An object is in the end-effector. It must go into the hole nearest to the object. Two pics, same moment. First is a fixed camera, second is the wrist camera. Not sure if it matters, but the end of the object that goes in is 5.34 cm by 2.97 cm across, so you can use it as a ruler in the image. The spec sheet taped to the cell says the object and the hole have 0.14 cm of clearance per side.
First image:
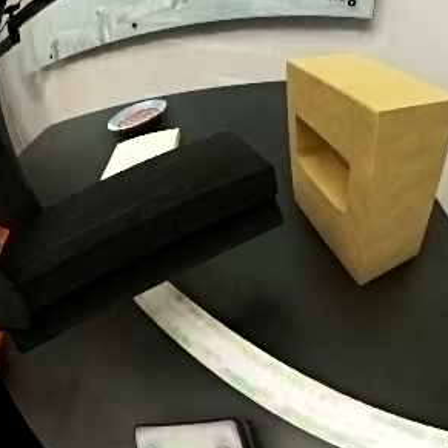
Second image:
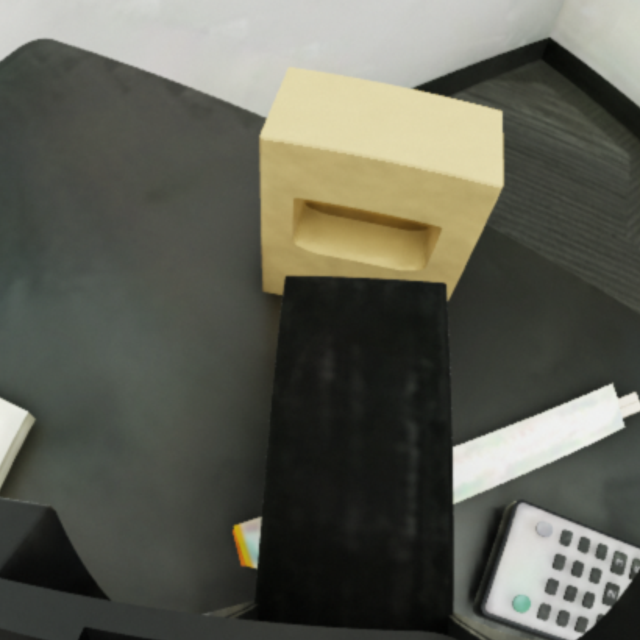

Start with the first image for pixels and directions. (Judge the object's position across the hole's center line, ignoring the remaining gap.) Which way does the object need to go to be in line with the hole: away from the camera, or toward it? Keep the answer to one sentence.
It needs to go away from the camera.

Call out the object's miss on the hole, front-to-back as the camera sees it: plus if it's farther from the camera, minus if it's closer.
-8.5 mm

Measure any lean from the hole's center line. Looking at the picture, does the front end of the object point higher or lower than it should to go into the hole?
higher

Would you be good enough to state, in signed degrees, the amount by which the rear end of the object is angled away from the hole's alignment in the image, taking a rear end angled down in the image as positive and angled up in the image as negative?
+3°

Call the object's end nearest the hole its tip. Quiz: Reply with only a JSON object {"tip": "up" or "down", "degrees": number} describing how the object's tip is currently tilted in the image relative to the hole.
{"tip": "up", "degrees": 3}

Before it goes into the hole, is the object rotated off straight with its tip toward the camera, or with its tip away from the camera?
It's rotated with its tip away from the camera.

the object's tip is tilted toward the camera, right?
no

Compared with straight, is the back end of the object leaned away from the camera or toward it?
Toward the camera

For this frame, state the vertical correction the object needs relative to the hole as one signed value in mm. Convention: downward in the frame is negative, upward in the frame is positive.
-3.5 mm

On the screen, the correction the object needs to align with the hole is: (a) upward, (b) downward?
(b) downward
